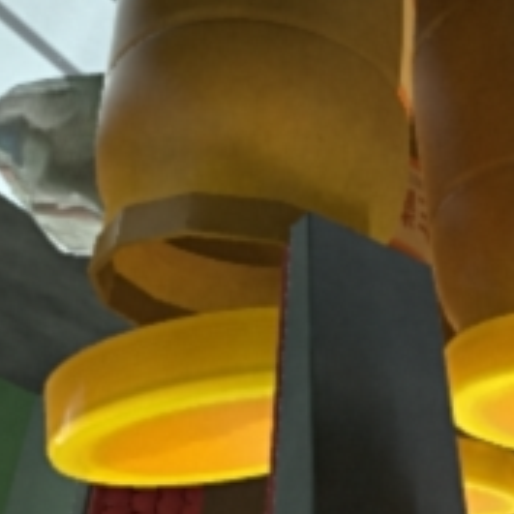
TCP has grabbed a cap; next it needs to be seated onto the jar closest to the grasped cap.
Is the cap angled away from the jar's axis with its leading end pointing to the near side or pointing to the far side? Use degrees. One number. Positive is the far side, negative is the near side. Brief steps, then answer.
If it were straight, the cap would be seen about 72° from end-on
It's seen about 73° from end-on
Its rear end leans 73 - 72 = 1° to the far side, so its leading end points to the near side
=> -1
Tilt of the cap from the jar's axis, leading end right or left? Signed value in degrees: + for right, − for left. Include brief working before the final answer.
Leading end at [226, 377]
10 mm back along its center line: [233, 437]
If it were straight, that would be at [217, 437]
The difference has a component of 16.1 px right
At about 6.18 px/mm, that's 16.1 / 6.18 = 2.6 mm
Its rear end leans asin(2.6 / 10) = 15° that way, so its leading end points left
=> -15
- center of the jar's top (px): [236, 304]
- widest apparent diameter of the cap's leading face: 356 px
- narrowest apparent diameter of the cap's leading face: 111 px
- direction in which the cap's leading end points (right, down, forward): [-0.14, -0.84, 0.52]
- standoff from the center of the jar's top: 12.7 mm
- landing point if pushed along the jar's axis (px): [236, 307]
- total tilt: 15°
